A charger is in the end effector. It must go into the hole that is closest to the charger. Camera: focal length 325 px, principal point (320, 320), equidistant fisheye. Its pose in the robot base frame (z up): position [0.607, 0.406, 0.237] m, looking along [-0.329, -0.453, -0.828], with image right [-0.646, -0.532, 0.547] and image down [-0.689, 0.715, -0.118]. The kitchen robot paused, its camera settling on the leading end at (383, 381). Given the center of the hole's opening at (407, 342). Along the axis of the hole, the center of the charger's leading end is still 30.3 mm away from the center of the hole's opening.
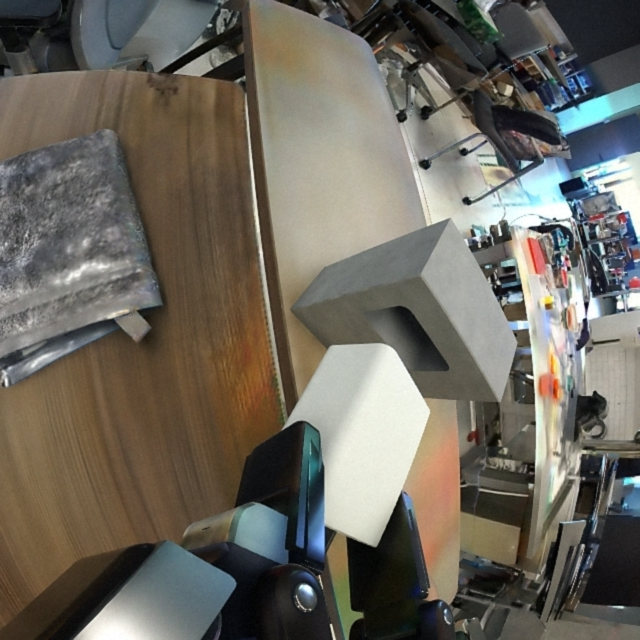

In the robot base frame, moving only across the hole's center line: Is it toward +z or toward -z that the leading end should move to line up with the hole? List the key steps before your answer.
Move to the right ≈ 1.0 mm, along [-0.78, 0.00, 0.63]
Move further from the camera ≈ 21.1 mm, along [-0.63, 0.00, -0.78]
z: 1.0 × 0.63 + 21.1 × -0.78 = -15.8 mm
Answer: -z
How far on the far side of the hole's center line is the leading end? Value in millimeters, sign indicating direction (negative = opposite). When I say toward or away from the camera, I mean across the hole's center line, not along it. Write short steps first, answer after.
Leading end at (383, 381), hole at (407, 342)
Gap along the axis ≈ 30.3 mm
Pushed straight in, it lands at (419, 314)
Its miss has a component of 30.4 px nearer to the camera
Scale that way ≈ 1.44 px/mm
Offset = 30.4 / 1.44 = 21.1 mm
Answer: -21.1
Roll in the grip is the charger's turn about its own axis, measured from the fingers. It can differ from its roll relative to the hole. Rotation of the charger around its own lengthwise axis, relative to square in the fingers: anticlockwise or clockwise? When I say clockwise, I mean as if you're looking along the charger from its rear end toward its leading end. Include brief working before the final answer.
Across its leading end, its midline runs from (354, 379) to (415, 382)
Square in the fingers, that would run from (357, 383) to (412, 378)
So it's rolled about 10° clockwise
Answer: Clockwise
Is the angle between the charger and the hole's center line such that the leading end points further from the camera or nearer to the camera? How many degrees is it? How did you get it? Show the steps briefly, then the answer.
If it were straight, the charger would be seen about 66° from end-on
It's seen about 62° from end-on
Its rear end leans 66 - 62 = 4° nearer to the camera, so its leading end points further from the camera
Answer: Further, 4°
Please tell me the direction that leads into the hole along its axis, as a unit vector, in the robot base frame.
[0.00, -1.00, 0.00]
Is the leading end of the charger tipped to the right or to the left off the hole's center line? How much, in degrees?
Left, 6°
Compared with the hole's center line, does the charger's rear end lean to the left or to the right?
Right
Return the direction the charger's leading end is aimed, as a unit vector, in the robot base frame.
[0.03, -0.99, -0.12]
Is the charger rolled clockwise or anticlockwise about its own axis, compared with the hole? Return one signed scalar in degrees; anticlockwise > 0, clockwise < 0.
-10
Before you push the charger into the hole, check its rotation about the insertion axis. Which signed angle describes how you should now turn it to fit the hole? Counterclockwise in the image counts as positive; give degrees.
+10°
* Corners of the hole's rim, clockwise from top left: (360, 312), (405, 304), (453, 371), (408, 371)
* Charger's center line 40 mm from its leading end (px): (329, 496)
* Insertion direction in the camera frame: [0.53, -0.71, 0.45]
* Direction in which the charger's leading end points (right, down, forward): [0.44, -0.72, 0.54]
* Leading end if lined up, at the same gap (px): (374, 402)
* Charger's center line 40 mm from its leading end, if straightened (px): (316, 490)
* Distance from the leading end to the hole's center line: 21.1 mm
